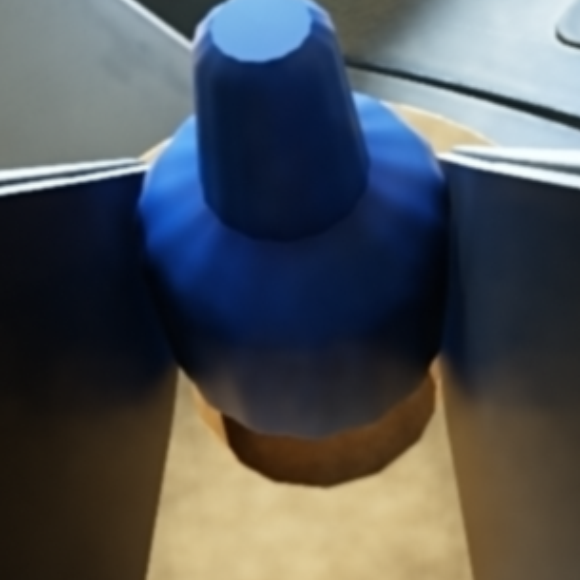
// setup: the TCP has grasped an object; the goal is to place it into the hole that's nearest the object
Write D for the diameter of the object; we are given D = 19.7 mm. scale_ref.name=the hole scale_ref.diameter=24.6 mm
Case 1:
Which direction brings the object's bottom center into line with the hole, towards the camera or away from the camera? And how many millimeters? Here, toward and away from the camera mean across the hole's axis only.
Away, 2.3 mm
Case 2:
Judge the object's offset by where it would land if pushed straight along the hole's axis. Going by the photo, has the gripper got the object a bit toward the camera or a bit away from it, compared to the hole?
A bit toward the camera, 2.3 mm.
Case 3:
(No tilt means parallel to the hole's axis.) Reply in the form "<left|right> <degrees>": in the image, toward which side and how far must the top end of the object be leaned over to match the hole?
left 1.9
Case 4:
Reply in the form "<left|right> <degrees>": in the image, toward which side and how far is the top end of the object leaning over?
right 1.9
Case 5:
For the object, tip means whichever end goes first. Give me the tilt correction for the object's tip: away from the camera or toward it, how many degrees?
Away from the camera, 5.4°
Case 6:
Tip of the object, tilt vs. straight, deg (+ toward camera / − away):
5.4°
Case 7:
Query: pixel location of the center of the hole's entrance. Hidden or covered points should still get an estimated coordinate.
[316, 360]
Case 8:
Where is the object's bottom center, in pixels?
[307, 304]
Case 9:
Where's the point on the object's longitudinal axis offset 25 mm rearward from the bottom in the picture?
[267, 68]
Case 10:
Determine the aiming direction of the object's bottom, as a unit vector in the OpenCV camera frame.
[0.06, 0.65, 0.76]
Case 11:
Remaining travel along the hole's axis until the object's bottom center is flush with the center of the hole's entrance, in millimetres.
21.9 mm
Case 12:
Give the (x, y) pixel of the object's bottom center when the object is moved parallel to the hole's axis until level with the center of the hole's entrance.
[326, 381]
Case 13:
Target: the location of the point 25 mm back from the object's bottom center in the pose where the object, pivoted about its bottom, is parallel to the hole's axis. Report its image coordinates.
[260, 112]
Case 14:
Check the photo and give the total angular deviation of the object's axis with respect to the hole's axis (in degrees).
5.7 degrees
